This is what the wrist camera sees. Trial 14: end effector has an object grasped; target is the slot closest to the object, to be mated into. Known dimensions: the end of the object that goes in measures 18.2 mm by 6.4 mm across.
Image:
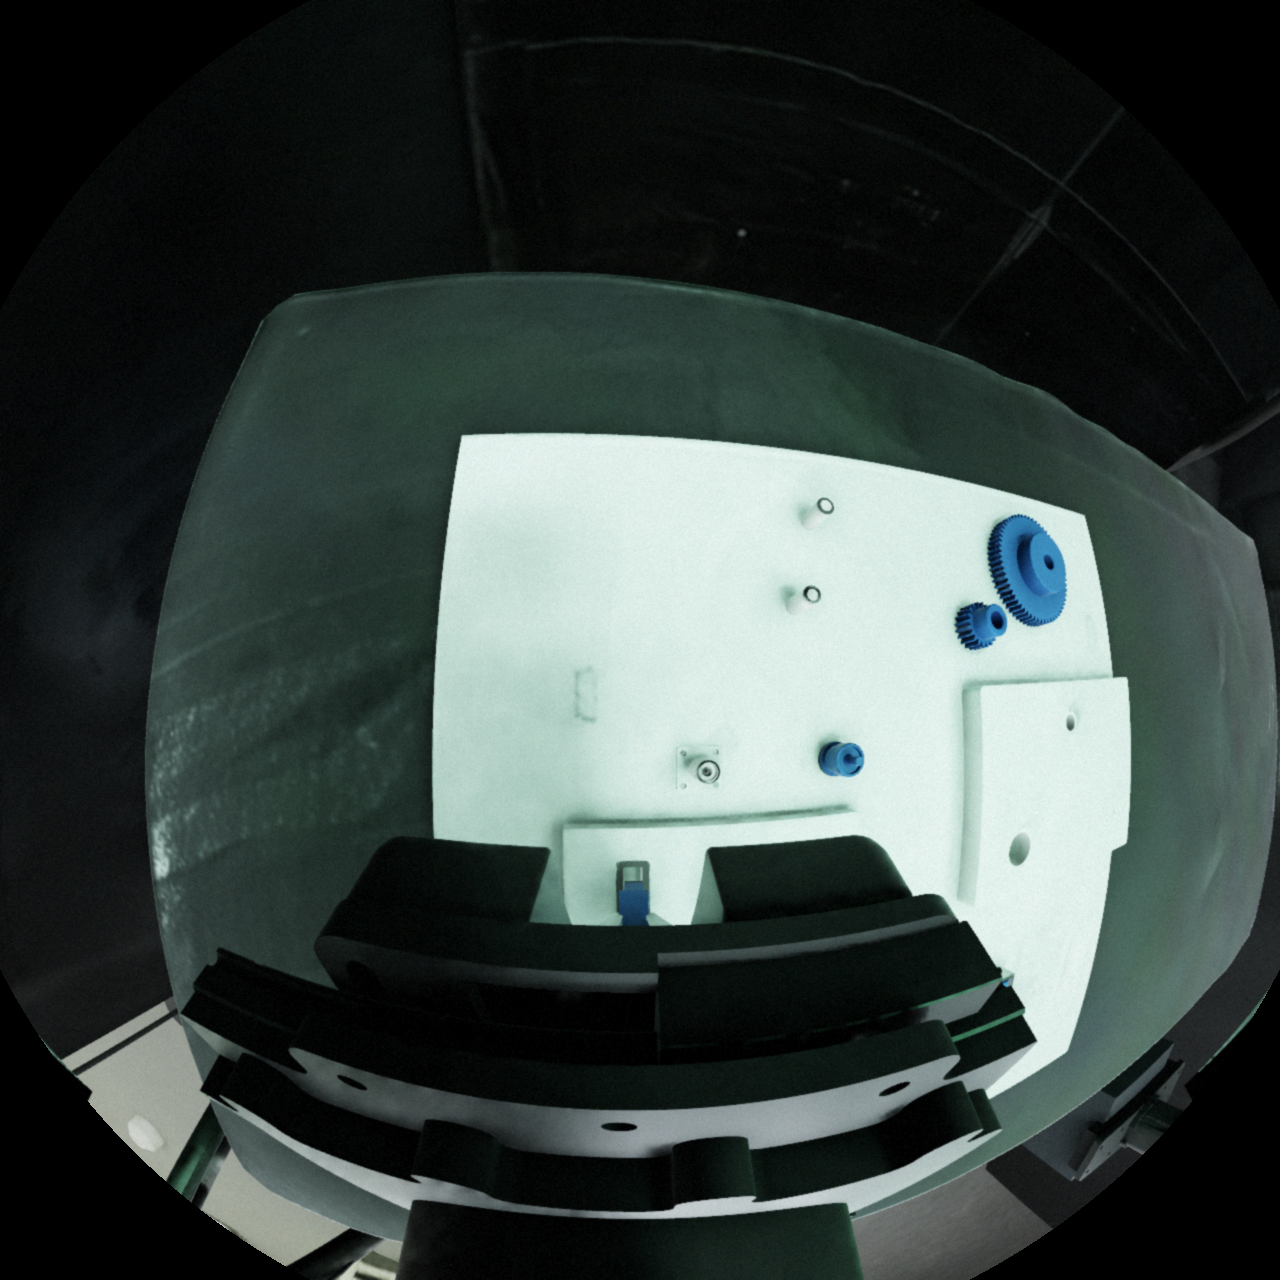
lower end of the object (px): [634, 903]
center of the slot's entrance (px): [632, 891]
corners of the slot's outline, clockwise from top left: [622, 867], [642, 866], [643, 915], [623, 915]
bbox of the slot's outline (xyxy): [622, 866, 643, 915]
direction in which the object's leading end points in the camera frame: [-0.01, 0.04, 1.00]
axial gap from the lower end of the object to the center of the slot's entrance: 8.2 mm
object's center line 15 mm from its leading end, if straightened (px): [638, 919]
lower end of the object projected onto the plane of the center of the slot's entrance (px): [632, 896]
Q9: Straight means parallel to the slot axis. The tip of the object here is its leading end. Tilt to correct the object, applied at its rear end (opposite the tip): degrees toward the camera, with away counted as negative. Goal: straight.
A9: 7°
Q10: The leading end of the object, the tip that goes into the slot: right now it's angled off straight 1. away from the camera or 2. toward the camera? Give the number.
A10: 2
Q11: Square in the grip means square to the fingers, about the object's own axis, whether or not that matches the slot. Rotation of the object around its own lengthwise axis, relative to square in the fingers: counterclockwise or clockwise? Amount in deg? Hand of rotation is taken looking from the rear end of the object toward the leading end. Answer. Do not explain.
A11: counterclockwise, 1°
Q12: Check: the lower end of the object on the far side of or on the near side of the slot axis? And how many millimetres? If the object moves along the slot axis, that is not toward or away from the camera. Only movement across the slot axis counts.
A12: far side, 1.7 mm
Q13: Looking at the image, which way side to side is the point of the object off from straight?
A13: Right
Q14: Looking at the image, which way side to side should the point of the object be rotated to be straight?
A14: Left
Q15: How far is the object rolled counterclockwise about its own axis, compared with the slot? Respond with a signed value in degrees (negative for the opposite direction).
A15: 1
